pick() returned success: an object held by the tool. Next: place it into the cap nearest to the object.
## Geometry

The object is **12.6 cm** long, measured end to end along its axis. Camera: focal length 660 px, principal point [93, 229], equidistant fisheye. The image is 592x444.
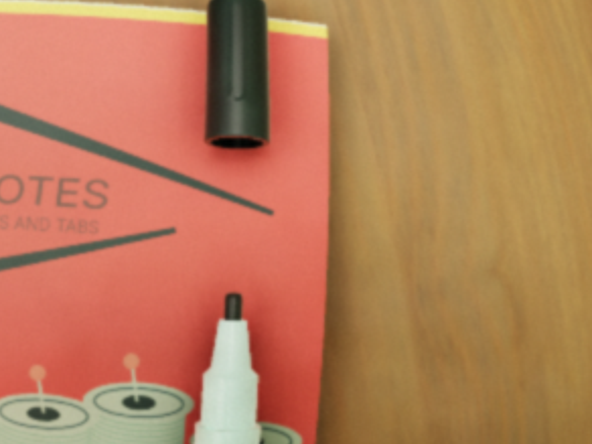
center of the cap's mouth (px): [236, 143]
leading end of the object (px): [233, 292]
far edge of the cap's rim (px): [236, 148]
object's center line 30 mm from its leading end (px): [227, 428]
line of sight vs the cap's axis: 78°
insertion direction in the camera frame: [0.05, -1.00, 0.07]
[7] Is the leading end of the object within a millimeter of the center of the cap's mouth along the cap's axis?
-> no
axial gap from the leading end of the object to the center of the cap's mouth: 33.4 mm
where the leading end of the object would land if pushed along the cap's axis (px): [238, 140]
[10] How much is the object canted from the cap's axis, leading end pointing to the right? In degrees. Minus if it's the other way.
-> -1
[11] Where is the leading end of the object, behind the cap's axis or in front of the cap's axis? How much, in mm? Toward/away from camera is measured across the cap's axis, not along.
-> in front, 2.3 mm
